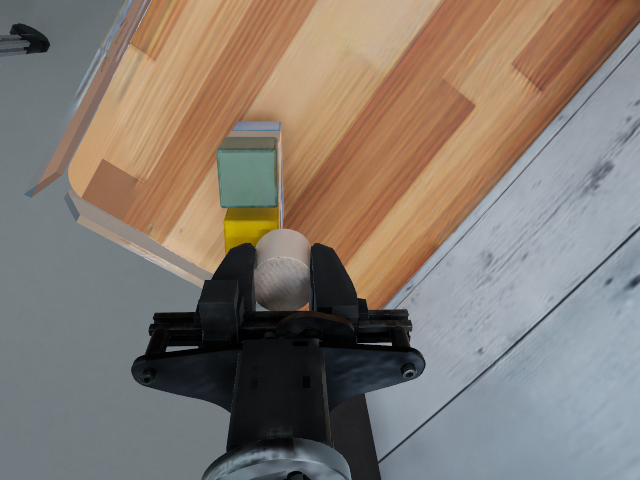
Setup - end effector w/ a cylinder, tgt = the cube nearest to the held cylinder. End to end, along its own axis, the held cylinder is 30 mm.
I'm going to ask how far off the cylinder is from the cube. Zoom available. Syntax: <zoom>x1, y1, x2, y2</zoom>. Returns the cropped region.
<zoom>190, 130, 380, 320</zoom>
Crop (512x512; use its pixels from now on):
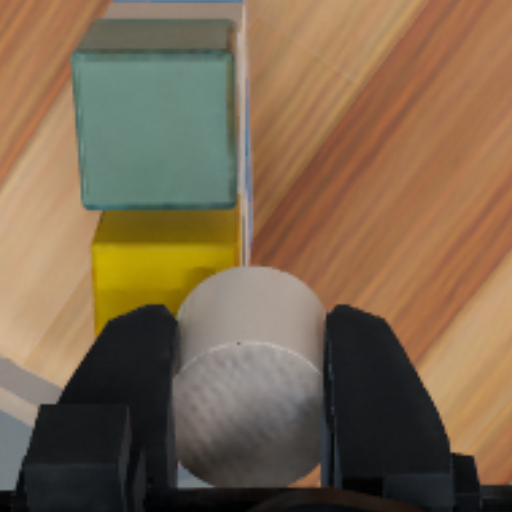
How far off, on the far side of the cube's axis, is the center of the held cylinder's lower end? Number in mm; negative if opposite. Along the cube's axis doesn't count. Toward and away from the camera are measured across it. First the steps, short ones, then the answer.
Leading end at [252, 336], cube at [165, 312]
Gap along the axis ≈ 13.0 mm
Pushed straight on, it lands at [254, 305]
Its miss has a component of 16.0 px nearer to the camera
Scale that way ≈ 4.68 px/mm
Offset = 16.0 / 4.68 = 3.4 mm
Answer: -3.4
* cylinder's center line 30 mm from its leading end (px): [250, 420]
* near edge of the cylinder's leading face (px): [262, 265]
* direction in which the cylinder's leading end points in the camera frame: [-0.06, -0.43, 0.90]
